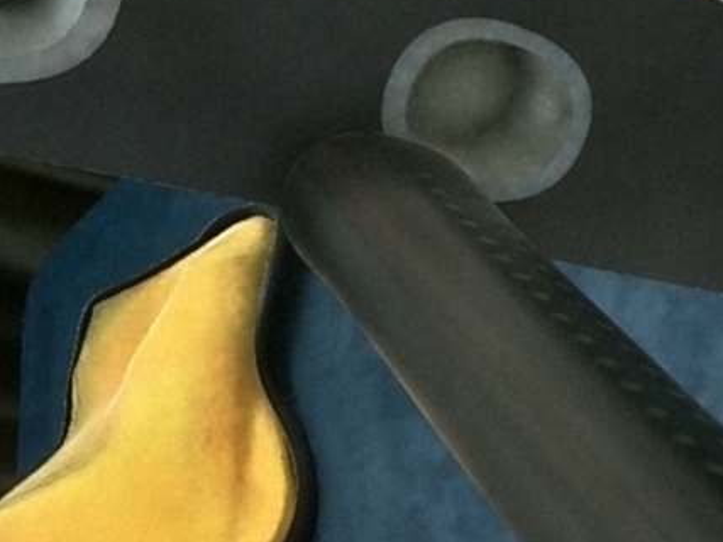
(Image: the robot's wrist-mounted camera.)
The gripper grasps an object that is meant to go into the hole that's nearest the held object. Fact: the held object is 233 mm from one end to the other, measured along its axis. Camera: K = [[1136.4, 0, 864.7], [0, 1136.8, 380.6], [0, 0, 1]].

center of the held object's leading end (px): (376, 202)
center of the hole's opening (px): (493, 114)
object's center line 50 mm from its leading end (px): (541, 388)
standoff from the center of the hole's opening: 8.9 mm
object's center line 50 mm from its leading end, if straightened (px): (562, 403)
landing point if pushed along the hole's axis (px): (350, 174)
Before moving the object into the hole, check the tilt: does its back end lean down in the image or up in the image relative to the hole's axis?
up
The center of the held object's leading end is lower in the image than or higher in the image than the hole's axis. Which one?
lower
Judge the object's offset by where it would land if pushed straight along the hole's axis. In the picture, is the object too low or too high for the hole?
It's too low in the picture.
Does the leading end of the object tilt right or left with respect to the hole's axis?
right
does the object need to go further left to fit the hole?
no
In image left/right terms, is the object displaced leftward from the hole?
Yes
